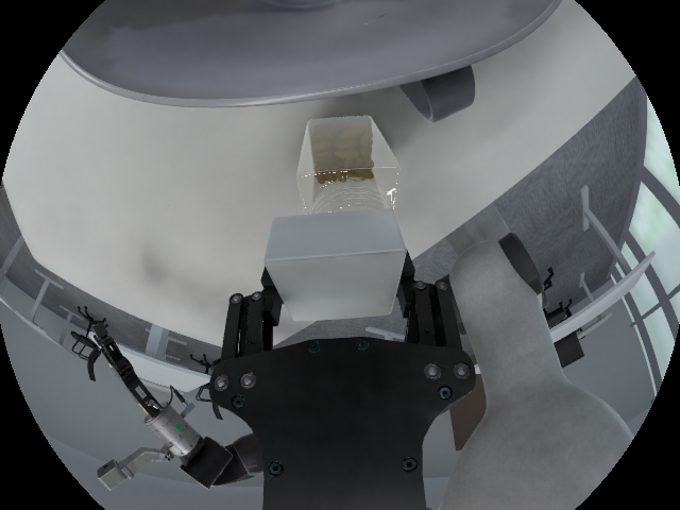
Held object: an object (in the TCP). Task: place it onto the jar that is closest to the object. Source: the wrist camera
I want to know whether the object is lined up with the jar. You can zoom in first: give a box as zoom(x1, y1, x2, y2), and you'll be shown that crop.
zoom(240, 140, 440, 340)
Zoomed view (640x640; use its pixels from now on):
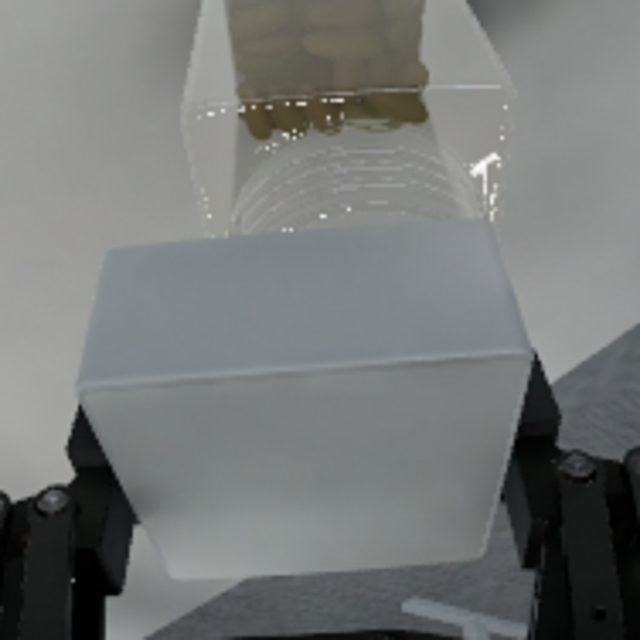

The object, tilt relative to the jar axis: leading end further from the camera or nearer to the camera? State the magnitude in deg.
0.0°

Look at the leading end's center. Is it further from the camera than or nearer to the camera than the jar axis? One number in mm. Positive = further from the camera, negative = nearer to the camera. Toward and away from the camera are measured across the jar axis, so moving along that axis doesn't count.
6.5

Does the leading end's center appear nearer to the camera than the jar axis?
no

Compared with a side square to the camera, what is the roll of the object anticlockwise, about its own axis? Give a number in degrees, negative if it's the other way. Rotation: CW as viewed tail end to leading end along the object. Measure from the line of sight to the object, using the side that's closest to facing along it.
2.2

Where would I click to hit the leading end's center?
(309, 360)

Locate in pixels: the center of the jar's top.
(368, 314)

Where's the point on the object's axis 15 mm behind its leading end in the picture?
(313, 433)

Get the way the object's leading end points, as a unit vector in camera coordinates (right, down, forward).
[-0.05, -0.76, 0.65]

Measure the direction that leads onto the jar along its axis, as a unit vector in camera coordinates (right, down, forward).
[-0.06, -0.76, 0.65]

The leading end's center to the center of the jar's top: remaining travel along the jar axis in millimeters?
3.2 mm

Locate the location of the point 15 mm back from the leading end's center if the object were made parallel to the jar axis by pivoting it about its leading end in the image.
(314, 433)

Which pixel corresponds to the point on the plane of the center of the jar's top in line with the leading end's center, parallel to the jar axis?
(308, 346)
